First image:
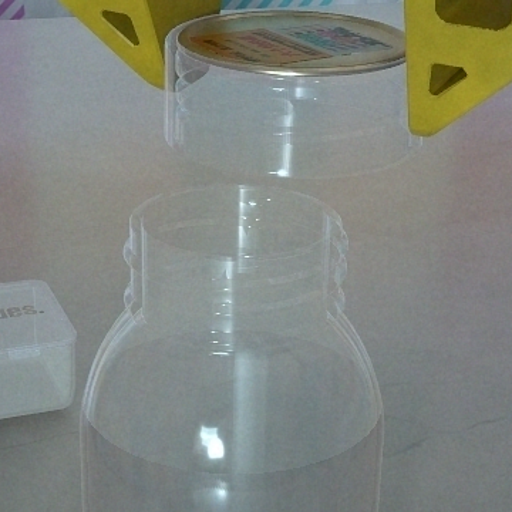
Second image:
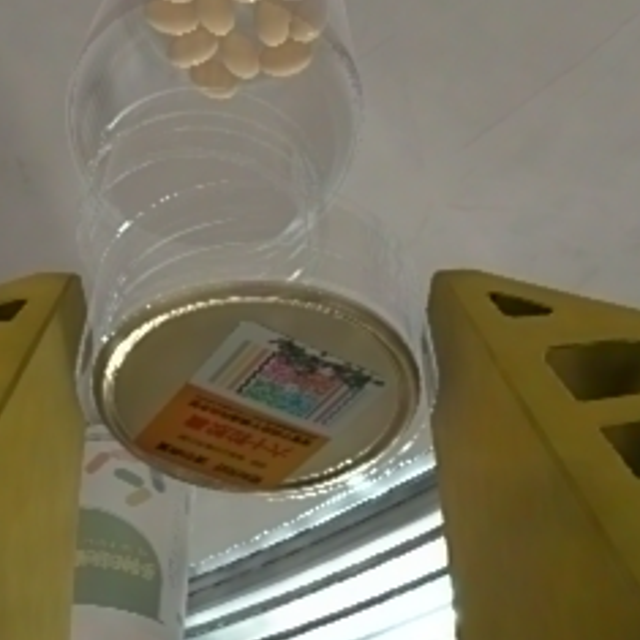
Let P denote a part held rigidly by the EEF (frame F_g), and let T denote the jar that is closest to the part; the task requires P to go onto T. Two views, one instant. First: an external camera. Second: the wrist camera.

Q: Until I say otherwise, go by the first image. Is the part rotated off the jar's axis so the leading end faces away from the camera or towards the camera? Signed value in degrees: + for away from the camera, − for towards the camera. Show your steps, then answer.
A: If it were straight, the part would be seen about 72° from end-on
It's seen about 72° from end-on
Its tail end leans 72 - 72 = 0°
Answer: 0
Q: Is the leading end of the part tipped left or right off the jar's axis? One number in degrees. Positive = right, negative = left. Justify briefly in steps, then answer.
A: Leading end at [293, 136]
10 mm back along its center line: [295, 71]
If it were straight, that would be at [295, 71]
The difference has a component of 0.0 px right
At about 6.75 px/mm, that's 0.0 / 6.75 = 0.0 mm
Its tail end leans asin(0.0 / 10) = 0° that way
Answer: 0
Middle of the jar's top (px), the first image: [236, 218]
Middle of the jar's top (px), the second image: [198, 249]
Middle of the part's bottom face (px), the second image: [257, 310]
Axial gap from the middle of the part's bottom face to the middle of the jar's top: 14.2 mm
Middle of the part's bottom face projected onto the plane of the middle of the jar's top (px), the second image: [259, 237]
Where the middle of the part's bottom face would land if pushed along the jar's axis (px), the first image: [289, 223]
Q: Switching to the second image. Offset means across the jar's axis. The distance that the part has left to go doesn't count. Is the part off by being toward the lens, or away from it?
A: Toward the lens, 2.8 mm.
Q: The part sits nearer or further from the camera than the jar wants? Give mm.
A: Nearer, 2.8 mm.
